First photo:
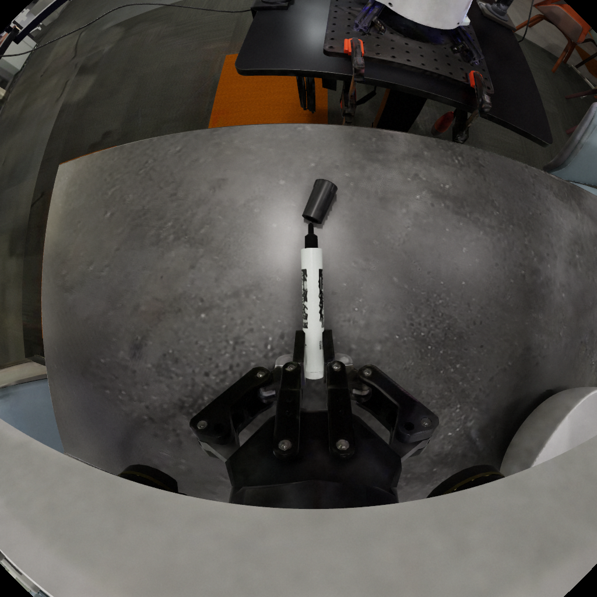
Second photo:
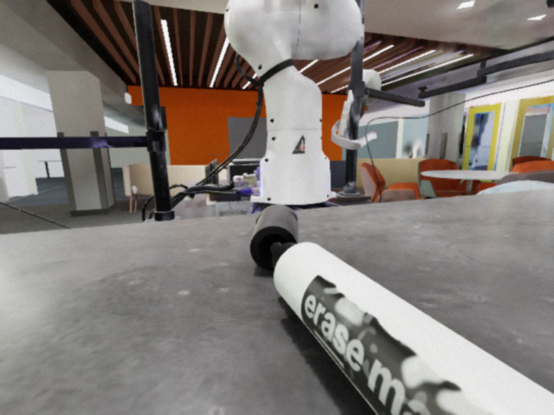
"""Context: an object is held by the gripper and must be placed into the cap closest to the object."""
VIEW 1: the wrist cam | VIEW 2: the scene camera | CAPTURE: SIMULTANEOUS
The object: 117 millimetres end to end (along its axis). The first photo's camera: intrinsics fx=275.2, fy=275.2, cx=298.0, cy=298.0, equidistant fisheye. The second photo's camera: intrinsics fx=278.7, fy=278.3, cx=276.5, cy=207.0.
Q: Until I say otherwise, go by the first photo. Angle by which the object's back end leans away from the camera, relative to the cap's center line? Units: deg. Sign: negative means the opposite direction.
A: -2.7

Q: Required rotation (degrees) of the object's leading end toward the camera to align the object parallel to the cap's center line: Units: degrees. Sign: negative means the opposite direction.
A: 2.7

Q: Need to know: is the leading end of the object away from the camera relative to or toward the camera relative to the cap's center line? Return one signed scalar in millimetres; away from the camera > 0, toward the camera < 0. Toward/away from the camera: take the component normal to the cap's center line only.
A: -2

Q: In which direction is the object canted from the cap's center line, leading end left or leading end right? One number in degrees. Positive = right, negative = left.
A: -24.1
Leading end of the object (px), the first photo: (310, 222)
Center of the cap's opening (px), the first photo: (311, 219)
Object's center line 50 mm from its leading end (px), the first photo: (312, 288)
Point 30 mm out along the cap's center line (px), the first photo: (296, 255)
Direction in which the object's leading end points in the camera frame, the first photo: [-0.02, -1.00, -0.03]
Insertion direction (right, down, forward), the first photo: [0.39, -0.92, -0.05]
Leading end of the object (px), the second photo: (273, 246)
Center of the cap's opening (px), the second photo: (273, 249)
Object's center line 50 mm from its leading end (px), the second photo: (382, 343)
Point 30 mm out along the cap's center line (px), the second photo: (265, 295)
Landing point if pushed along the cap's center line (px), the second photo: (274, 243)
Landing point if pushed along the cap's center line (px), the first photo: (312, 218)
